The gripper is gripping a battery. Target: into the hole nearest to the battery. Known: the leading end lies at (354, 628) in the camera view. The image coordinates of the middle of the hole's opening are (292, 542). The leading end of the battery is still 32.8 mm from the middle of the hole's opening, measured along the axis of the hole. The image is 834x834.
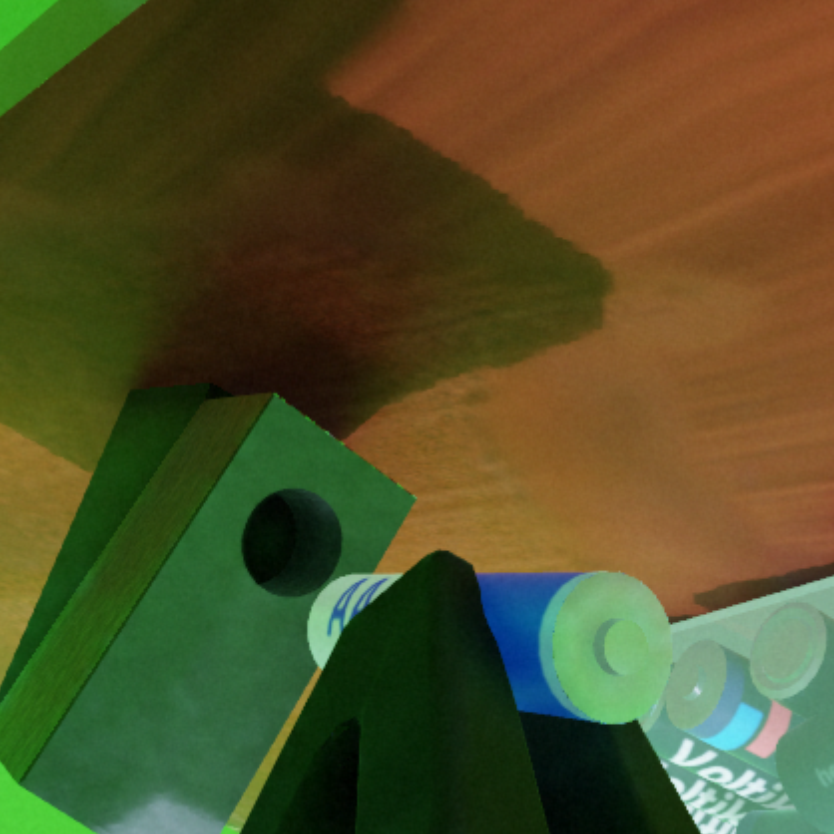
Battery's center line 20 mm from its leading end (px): (452, 635)
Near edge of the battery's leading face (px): (306, 618)
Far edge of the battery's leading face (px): (400, 639)
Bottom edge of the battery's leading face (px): (344, 684)
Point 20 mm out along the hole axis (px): (355, 552)
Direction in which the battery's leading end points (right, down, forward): [-0.44, 0.24, 0.86]
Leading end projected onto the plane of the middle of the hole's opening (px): (250, 598)
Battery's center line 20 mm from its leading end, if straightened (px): (442, 655)
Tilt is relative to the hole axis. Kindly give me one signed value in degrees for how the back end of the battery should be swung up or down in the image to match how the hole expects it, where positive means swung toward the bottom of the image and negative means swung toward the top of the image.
+5°
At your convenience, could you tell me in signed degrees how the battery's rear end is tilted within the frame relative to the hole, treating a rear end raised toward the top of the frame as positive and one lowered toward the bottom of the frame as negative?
+5°
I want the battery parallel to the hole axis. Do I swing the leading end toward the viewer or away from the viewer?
Away
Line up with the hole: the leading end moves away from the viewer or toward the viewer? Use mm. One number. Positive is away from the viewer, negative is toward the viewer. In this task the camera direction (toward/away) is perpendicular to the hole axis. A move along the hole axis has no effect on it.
3.6
